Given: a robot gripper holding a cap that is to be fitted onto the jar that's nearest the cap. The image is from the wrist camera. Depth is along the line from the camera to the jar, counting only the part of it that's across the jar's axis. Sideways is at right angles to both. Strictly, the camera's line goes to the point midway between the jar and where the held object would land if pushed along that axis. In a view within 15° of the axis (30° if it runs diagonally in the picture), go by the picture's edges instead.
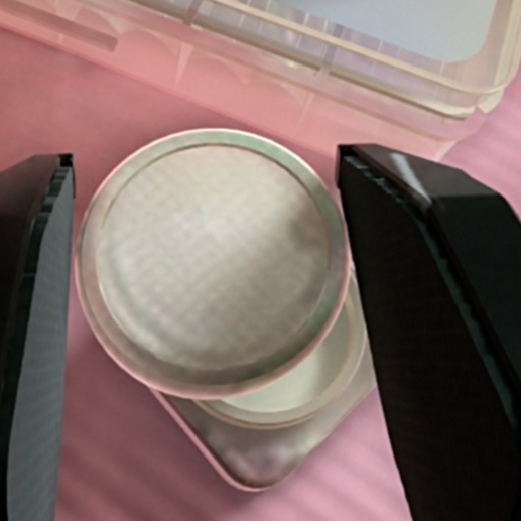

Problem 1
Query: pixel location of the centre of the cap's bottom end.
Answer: [211, 264]
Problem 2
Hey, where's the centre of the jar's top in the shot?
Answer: [266, 316]
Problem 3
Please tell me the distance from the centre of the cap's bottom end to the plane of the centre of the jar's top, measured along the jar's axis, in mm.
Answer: 10.4
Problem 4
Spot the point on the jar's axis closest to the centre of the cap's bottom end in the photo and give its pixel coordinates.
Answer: [279, 296]
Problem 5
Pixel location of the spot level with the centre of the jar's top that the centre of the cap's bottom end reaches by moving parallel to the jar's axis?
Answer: [203, 287]
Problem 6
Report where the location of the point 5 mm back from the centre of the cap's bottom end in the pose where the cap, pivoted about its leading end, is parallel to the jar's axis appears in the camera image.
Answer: [215, 252]
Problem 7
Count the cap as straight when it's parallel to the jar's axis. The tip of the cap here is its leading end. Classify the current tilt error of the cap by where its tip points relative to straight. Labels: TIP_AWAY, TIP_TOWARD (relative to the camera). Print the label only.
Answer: TIP_AWAY
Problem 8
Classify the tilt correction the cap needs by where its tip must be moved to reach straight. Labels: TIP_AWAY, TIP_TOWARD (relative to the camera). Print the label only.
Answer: TIP_TOWARD
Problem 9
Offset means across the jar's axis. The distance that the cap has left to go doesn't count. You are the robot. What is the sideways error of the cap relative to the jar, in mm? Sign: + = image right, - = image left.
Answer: -8.7 mm
